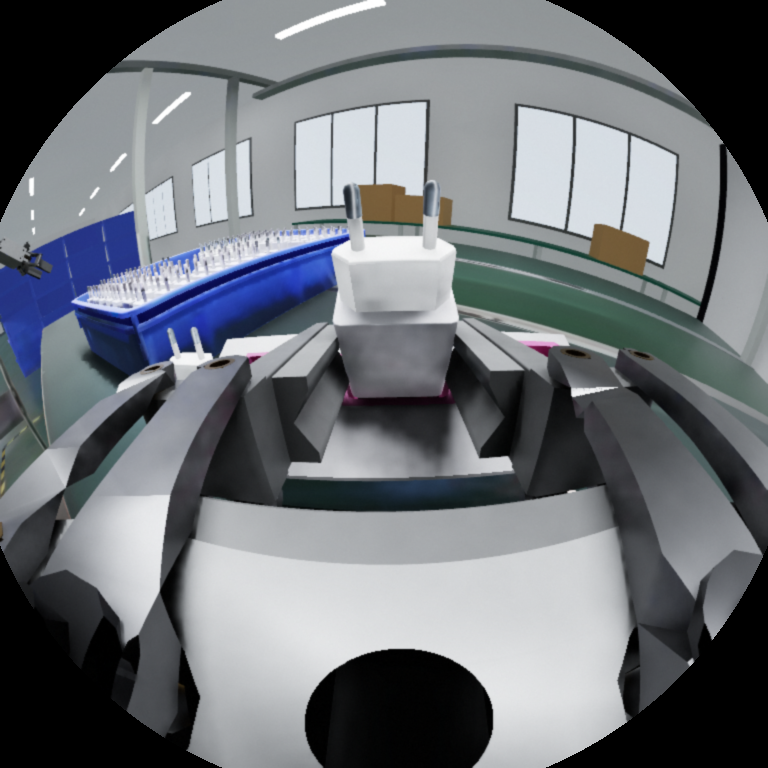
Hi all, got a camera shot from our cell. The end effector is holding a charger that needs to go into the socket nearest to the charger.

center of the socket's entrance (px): [397, 369]
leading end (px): [396, 372]
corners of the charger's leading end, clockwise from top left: [355, 351], [437, 349], [443, 397], [351, 398]
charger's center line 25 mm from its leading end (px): [395, 333]
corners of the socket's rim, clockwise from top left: [351, 345], [441, 344], [449, 397], [346, 398]
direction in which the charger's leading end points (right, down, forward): [0.05, 0.54, 0.84]
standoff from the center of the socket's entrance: 1.0 mm
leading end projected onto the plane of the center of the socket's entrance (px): [396, 374]

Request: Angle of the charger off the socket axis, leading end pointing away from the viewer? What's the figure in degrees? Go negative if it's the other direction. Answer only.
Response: 3

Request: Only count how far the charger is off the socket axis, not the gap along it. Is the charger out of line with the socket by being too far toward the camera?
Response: Yes

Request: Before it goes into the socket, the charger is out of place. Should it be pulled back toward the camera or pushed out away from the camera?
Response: Pushed out

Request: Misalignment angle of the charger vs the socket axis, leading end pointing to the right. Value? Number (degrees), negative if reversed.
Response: 1
